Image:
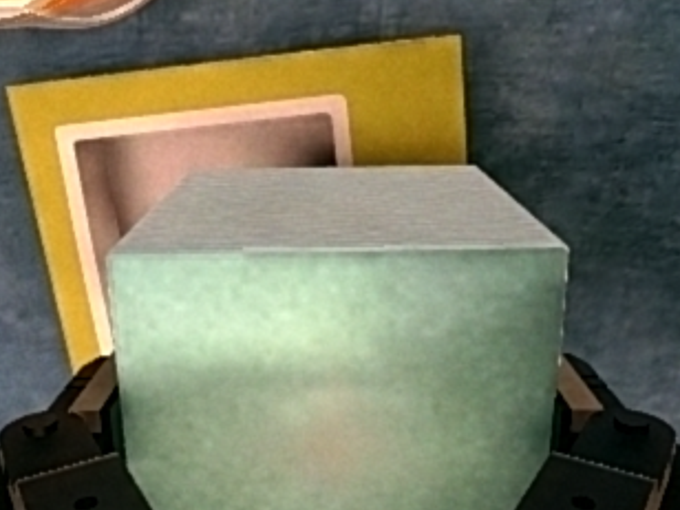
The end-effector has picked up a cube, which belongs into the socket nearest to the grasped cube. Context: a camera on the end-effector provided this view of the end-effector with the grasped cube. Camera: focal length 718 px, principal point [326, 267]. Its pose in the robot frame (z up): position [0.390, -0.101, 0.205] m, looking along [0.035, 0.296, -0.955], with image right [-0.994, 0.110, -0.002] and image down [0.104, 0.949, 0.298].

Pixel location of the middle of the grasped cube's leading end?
[332, 304]
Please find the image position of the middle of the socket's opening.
[220, 254]
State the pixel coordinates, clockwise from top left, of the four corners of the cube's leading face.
[185, 168], [477, 164], [464, 427], [204, 429]
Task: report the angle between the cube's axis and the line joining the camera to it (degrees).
20
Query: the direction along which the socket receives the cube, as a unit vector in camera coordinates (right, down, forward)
[0.00, -0.30, 0.95]
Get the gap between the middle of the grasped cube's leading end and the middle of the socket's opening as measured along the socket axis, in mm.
25.6
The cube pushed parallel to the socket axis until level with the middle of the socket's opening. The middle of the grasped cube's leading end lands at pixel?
[332, 274]
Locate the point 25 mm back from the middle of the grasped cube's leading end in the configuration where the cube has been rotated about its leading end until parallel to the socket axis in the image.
[333, 343]
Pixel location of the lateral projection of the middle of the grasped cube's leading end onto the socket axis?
[205, 282]
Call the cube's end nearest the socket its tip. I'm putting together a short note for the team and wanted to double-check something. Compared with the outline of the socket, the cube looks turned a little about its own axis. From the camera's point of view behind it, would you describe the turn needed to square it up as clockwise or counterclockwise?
Counterclockwise
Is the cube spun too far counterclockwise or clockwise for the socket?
Clockwise
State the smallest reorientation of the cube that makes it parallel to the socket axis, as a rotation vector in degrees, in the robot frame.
[0, 0, 0]
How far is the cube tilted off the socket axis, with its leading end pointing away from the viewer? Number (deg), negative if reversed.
0
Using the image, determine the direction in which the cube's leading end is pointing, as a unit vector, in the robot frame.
[0.00, 0.01, -1.00]
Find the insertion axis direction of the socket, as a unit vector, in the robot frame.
[0.00, 0.00, -1.00]
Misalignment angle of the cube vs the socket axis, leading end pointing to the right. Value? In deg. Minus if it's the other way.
0
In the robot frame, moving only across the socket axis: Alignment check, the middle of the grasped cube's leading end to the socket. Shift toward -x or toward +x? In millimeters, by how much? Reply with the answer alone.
31.7 mm +x
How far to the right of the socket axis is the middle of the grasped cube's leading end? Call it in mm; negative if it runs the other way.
33.0
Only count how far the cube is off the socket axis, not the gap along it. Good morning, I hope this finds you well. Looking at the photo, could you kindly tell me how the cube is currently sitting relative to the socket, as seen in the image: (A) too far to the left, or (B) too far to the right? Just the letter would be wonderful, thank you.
B
